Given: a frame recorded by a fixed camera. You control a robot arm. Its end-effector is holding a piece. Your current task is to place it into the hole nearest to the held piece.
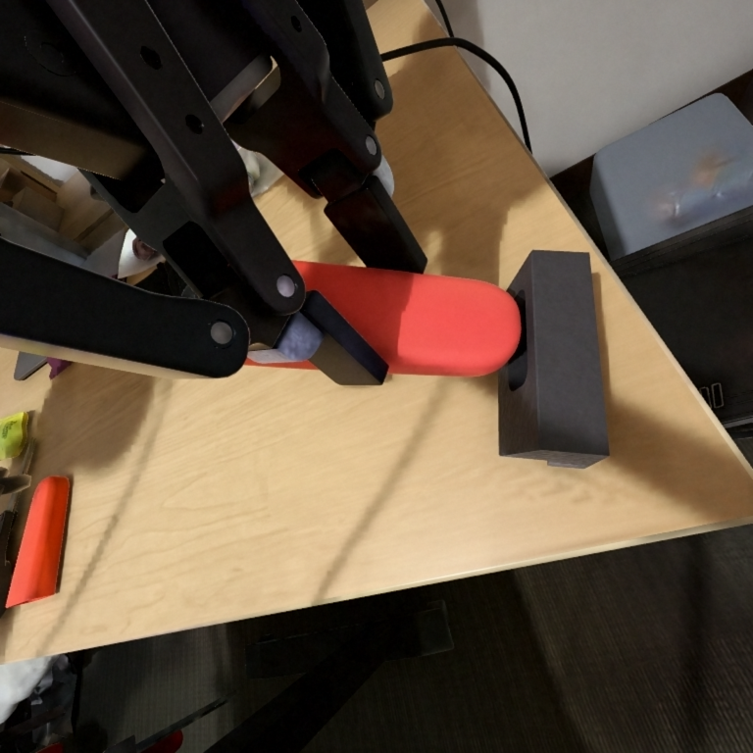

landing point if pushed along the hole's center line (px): (521, 331)
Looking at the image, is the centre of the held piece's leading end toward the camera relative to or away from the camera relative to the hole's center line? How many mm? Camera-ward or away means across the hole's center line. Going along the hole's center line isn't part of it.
toward, 4 mm
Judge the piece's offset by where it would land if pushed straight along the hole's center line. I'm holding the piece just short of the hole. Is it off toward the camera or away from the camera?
It's off toward the camera.
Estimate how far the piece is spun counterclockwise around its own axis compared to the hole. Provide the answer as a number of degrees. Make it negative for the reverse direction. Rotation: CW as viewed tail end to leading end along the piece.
+4.7
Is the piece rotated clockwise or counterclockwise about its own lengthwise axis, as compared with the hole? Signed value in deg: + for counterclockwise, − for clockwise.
+4.7
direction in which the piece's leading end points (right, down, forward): [0.99, 0.09, -0.06]
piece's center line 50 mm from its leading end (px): (381, 321)
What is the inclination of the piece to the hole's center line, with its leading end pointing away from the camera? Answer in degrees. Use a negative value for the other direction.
+0.3
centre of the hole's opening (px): (516, 340)
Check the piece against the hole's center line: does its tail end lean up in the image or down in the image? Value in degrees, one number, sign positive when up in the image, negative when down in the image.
+0.7
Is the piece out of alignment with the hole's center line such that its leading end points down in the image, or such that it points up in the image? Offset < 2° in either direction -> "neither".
neither
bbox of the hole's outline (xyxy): [507, 289, 527, 390]
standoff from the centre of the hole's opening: 2 mm
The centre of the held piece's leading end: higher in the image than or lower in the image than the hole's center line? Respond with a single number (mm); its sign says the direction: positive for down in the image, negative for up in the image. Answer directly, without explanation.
-3
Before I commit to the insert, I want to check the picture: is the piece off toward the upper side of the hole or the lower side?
It's off toward the upper side in the picture.
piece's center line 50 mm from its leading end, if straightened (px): (381, 322)
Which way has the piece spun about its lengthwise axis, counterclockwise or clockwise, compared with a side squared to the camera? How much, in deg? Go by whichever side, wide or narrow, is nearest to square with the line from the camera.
counterclockwise, 30.2°
